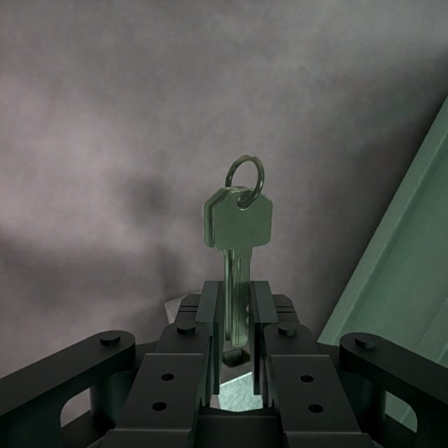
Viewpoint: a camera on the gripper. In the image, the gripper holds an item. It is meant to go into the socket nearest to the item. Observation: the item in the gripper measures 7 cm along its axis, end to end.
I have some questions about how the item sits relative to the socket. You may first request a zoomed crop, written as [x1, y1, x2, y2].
[160, 250, 290, 380]
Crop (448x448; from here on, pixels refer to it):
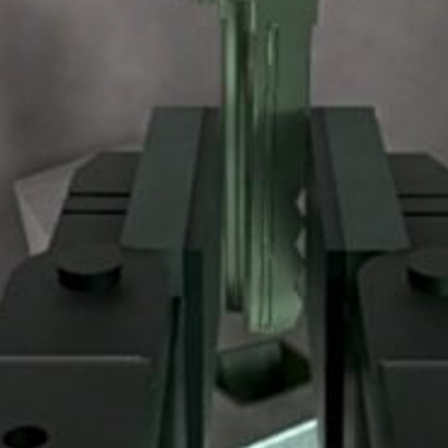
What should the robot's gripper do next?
Swing the item's rear end 9 deg left, pivoting on its leading end. Move the item 2.2 mm closer to the camera. Then slide it straight in.
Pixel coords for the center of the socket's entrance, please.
[257, 370]
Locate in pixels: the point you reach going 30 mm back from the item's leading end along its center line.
[262, 74]
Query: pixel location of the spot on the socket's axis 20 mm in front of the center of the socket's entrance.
[230, 212]
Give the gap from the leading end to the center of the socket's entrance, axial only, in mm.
4.5 mm
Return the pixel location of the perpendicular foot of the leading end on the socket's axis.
[252, 335]
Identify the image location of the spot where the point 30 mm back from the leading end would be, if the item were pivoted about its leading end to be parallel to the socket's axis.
[217, 75]
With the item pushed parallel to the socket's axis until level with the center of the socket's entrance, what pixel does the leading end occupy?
[264, 355]
